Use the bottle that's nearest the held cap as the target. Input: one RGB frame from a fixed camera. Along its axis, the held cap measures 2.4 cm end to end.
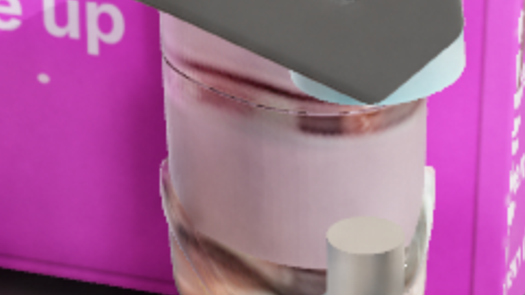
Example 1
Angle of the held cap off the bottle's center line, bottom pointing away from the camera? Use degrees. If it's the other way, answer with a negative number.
1
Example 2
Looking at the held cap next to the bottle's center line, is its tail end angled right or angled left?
left
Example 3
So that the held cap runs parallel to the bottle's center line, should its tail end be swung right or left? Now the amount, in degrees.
4° right
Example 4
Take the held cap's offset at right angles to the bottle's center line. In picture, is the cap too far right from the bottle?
Yes
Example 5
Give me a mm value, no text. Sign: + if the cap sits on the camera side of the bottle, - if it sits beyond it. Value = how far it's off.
1.2
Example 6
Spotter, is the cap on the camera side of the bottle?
Yes
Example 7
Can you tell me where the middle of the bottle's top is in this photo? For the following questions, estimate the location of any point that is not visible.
(365, 234)
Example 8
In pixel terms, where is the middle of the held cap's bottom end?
(377, 65)
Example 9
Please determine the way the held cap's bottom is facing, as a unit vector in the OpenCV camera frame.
[0.07, 0.84, 0.54]
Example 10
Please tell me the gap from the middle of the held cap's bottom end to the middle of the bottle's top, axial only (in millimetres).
24.2
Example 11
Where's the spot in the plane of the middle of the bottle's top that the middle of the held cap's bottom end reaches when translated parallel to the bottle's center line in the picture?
(376, 239)
